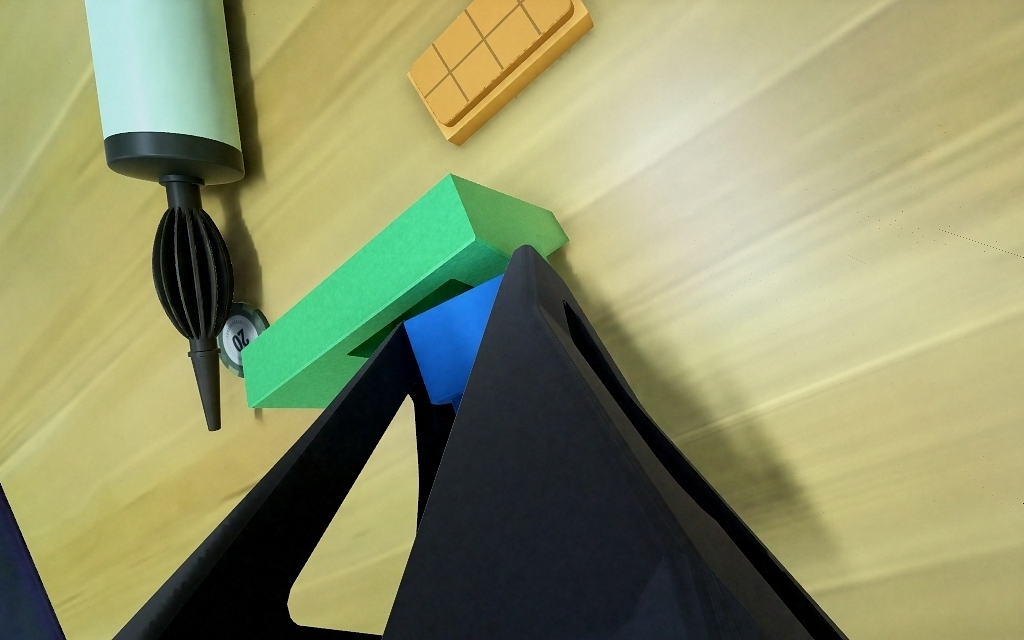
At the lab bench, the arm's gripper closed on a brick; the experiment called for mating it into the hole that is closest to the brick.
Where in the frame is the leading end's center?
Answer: (477,299)
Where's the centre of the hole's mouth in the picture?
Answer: (424,326)
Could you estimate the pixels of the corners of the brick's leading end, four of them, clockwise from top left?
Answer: (402,322), (532,259), (545,278), (431,332)
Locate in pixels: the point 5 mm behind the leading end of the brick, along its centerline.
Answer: (485,318)
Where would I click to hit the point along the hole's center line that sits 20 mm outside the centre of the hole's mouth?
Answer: (447,398)
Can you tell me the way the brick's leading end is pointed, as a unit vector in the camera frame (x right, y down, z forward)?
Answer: [-0.37, -0.89, 0.26]
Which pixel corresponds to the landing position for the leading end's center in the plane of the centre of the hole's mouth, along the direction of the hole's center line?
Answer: (471,285)
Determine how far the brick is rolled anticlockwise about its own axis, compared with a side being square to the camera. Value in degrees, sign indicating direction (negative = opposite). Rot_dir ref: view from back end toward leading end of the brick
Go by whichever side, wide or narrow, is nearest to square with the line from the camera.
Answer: 12
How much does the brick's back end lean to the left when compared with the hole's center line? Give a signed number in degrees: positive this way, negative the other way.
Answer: -1
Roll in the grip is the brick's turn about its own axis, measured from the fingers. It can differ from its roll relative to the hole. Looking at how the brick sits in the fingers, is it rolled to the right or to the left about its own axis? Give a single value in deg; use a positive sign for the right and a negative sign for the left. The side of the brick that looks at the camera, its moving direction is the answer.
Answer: 15
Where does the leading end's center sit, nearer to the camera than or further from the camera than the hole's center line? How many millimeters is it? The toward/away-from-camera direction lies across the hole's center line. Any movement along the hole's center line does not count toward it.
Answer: Nearer, 12.3 mm
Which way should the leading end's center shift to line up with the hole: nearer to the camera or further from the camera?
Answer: Further
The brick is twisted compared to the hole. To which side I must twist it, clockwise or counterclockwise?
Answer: Counterclockwise
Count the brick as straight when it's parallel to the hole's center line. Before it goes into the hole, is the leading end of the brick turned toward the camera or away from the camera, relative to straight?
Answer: toward
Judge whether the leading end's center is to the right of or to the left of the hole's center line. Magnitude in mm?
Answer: Right, 14.0 mm
